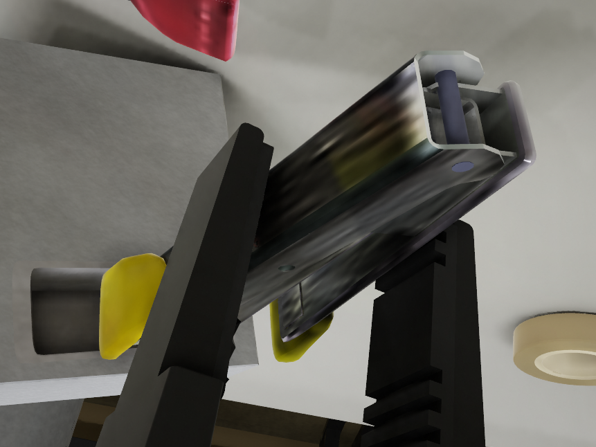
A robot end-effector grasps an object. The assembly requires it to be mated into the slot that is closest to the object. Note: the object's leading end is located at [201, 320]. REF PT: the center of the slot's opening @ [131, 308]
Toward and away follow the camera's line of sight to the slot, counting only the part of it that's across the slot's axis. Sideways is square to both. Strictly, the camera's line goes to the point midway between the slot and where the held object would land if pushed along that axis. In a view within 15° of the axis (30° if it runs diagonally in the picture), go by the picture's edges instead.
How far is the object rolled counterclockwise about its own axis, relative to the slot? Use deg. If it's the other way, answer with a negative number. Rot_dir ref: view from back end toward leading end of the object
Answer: -7
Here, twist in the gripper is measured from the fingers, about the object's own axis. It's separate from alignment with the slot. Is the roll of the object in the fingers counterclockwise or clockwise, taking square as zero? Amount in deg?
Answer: 16° counterclockwise
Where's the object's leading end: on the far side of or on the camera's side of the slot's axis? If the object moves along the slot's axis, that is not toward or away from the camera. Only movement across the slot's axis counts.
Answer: Far side
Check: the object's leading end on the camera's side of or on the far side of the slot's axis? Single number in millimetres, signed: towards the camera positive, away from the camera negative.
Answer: -2.4
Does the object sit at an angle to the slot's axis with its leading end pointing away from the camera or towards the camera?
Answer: Away
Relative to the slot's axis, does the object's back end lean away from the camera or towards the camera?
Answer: Towards
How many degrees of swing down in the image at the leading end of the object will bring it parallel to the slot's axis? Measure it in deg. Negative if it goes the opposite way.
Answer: -4
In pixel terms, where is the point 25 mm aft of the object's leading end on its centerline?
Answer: [250, 283]
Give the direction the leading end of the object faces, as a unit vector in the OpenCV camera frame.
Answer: [-0.47, 0.41, 0.78]
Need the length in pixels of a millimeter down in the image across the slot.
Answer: 4.4
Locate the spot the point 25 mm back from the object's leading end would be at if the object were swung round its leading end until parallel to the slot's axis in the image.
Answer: [260, 288]
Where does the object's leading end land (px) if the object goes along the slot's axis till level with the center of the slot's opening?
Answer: [162, 341]
